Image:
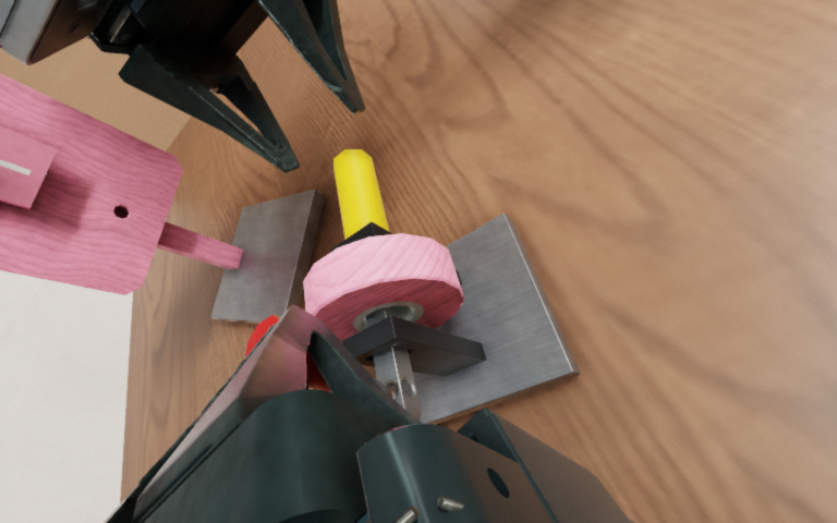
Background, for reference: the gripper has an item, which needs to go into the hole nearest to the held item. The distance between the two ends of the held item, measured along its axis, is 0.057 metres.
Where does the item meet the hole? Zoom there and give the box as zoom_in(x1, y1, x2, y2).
zoom_in(340, 360, 450, 470)
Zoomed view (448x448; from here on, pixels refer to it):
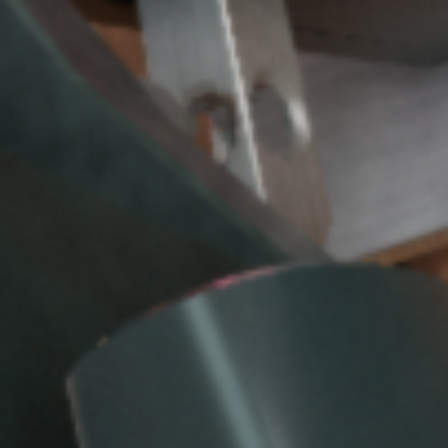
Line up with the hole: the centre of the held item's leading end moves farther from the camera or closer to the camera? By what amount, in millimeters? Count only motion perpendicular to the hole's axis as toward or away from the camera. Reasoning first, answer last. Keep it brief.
Leading end at [190, 131], hole at [202, 130]
Gap along the axis ≈ 2.7 mm
Pushed straight in, it lands at [207, 132]
Its miss has a component of 5.8 px closer to the camera
Scale that way ≈ 7.97 px/mm
Offset = 5.8 / 7.97 = 0.7 mm
Answer: Farther, 0.7 mm
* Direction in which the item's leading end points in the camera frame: [0.60, 0.50, 0.63]
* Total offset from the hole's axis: 0.8 mm
